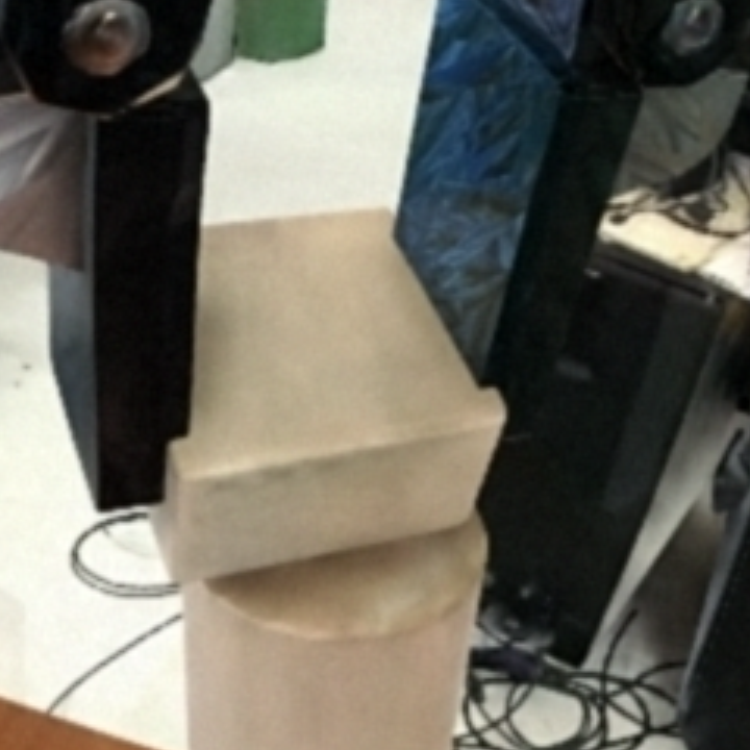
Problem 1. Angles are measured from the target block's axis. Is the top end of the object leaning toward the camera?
Yes

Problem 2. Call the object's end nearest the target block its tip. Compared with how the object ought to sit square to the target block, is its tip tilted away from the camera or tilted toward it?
Away from the camera

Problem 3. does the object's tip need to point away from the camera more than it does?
no

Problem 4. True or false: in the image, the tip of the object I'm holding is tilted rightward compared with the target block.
False

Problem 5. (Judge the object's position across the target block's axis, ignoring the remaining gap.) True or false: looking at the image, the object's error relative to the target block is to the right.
False

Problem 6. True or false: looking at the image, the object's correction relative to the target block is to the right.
True

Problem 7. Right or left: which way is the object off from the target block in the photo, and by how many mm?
Left, 5.9 mm

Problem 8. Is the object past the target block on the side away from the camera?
Yes

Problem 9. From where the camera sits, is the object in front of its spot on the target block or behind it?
behind

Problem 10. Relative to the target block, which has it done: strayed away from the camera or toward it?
away
